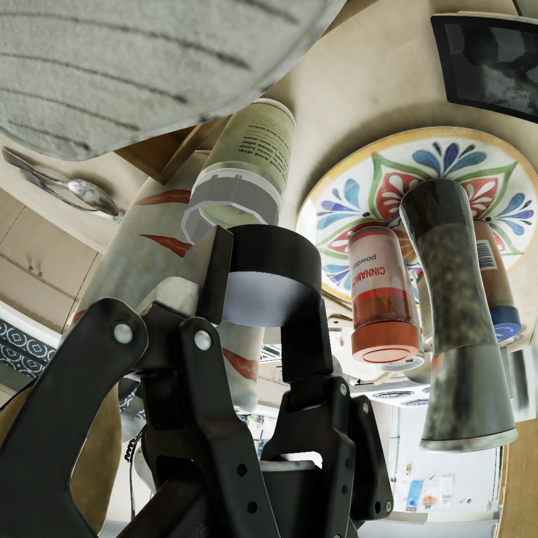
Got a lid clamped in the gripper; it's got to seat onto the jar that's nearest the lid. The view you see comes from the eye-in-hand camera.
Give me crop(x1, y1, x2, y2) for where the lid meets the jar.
crop(120, 110, 440, 430)
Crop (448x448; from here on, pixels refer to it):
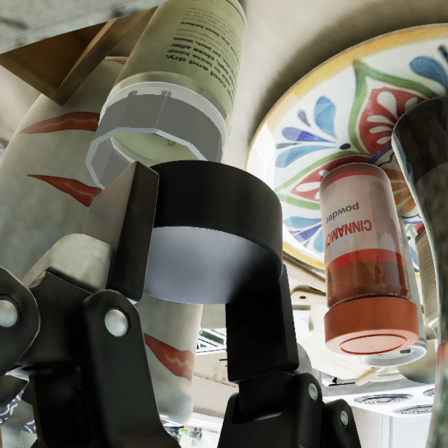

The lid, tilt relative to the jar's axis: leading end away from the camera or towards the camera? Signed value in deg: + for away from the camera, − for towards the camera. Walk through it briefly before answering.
Leading end at (198, 214)
20 mm back along its center line: (192, 273)
If it were straight, that would be at (187, 273)
The difference has a component of 0.8 px towards the camera
At about 1.56 px/mm, that's 0.8 / 1.56 = 0.5 mm
Its rear end leans asin(0.5 / 20) = 1° that way, so its leading end points away from the camera
=> 1

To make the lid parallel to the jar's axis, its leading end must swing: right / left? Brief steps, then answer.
Leading end at (198, 214)
20 mm back along its center line: (192, 273)
If it were straight, that would be at (187, 273)
The difference has a component of 5.2 px right
At about 3.61 px/mm, that's 5.2 / 3.61 = 1.4 mm
Its rear end leans asin(1.4 / 20) = 4° that way, so its leading end points left
=> right

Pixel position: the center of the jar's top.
(149, 177)

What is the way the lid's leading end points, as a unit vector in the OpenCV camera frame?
[0.07, -0.83, 0.56]

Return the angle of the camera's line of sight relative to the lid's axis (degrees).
55°

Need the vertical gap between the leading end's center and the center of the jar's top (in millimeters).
11.4 mm

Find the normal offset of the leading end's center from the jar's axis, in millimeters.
17.9 mm
